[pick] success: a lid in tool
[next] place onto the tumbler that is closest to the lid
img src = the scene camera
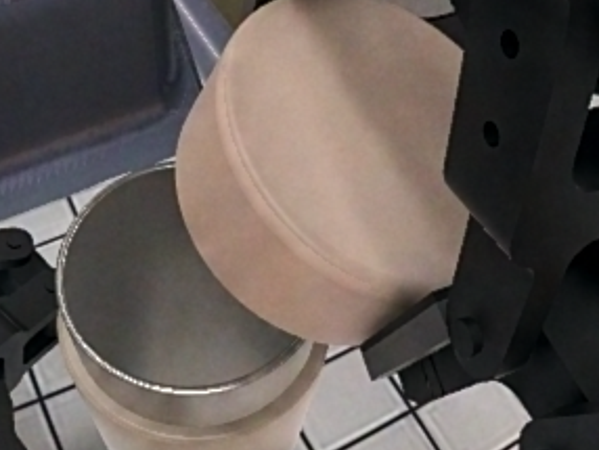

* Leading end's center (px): (328,192)
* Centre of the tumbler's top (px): (190,265)
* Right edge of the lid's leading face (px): (457,227)
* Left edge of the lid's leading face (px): (175,151)
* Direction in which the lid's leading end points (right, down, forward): [-0.34, 0.49, 0.80]
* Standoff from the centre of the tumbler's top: 12 mm
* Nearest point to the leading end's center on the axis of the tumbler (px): (188,233)
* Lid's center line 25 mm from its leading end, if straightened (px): (345,107)
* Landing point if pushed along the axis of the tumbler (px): (321,225)
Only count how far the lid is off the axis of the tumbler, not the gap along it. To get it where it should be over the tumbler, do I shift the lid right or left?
left
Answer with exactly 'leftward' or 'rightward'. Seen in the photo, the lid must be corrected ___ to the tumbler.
leftward
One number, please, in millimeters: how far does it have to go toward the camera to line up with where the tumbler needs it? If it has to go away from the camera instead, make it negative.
+12 mm
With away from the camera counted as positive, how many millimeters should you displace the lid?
-12 mm
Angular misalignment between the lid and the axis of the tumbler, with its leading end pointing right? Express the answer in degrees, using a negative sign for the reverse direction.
-20
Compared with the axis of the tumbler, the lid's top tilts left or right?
Right
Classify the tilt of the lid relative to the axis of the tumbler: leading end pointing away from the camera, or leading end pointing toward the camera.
Away
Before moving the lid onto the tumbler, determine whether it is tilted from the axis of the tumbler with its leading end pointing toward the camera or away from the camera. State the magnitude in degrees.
Away, 6°
